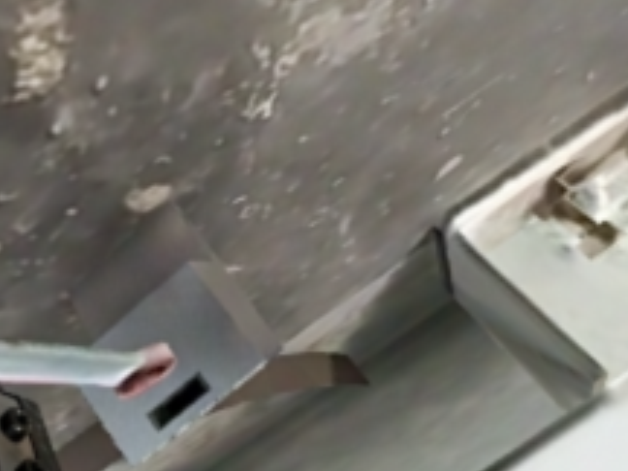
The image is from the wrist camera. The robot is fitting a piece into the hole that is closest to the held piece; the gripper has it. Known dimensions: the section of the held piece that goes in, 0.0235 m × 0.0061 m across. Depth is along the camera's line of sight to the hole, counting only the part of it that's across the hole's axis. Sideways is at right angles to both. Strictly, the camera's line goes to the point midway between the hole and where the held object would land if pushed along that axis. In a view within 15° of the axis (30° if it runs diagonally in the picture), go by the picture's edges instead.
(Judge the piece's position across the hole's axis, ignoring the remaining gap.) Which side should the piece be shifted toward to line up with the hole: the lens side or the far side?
the far side

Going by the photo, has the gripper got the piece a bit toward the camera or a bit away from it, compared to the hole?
A bit toward the camera, 10 mm.

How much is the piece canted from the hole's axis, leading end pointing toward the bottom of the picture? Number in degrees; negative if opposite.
10

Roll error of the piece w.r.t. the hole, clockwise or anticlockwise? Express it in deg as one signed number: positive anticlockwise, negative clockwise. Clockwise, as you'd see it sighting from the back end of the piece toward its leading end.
0

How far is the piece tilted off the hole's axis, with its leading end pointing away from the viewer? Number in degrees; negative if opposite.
-2
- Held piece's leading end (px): [157, 371]
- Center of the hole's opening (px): [178, 402]
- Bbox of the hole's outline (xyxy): [150, 376, 206, 428]
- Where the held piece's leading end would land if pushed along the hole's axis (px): [185, 360]
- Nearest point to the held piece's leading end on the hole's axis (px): [149, 418]
